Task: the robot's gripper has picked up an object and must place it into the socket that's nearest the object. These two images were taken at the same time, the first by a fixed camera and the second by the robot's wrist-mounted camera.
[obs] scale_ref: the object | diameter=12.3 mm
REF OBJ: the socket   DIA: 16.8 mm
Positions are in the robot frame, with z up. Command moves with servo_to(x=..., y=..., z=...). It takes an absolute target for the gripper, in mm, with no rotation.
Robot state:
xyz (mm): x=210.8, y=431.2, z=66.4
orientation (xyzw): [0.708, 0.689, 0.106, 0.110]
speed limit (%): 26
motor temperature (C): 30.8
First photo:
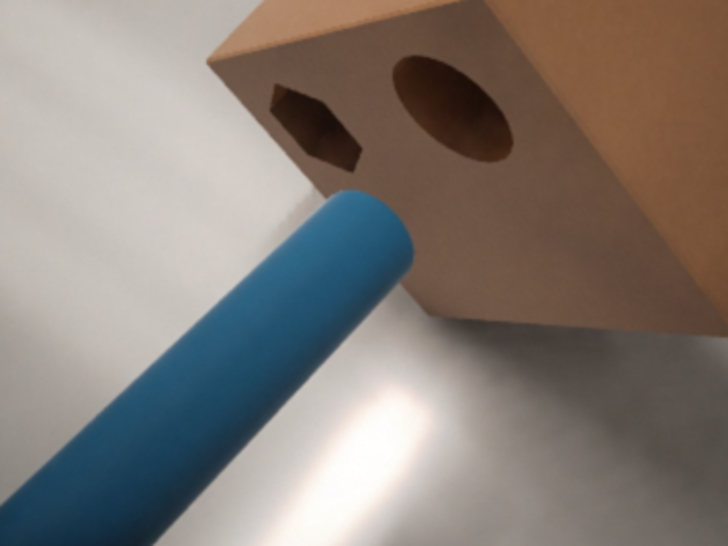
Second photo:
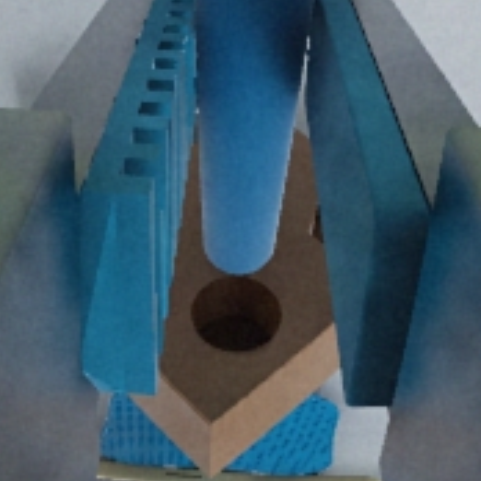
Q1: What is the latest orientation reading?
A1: [0.708, 0.689, 0.106, 0.110]
